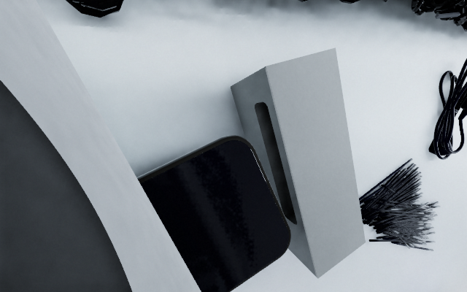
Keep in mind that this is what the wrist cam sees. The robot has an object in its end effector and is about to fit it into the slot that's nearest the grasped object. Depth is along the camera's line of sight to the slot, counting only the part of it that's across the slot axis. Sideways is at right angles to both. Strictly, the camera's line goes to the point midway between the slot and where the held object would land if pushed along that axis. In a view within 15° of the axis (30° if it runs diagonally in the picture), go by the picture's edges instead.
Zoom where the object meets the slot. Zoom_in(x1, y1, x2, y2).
zoom_in(100, 2, 390, 292)
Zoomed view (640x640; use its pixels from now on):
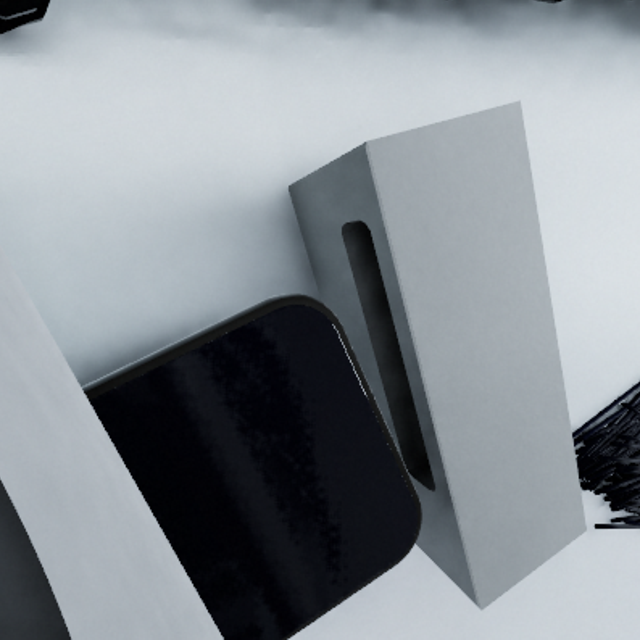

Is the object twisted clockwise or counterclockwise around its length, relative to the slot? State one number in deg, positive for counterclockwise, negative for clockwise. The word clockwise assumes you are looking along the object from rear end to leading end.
7

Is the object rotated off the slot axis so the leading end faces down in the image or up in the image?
Up

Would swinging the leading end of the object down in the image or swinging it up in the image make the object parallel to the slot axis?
Down

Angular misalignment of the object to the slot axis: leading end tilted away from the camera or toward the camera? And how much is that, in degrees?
Toward, 6°

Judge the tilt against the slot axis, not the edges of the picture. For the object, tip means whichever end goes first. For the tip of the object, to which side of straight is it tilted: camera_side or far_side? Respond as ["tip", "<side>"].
["tip", "camera_side"]
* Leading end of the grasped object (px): x=376, y=408
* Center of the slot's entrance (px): x=389, y=363
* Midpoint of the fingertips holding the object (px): x=104, y=558
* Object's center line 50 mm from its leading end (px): x=187, y=517
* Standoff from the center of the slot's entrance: 9.3 mm
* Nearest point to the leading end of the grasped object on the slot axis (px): x=359, y=377
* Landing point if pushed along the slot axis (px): x=406, y=393
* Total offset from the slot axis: 8.4 mm
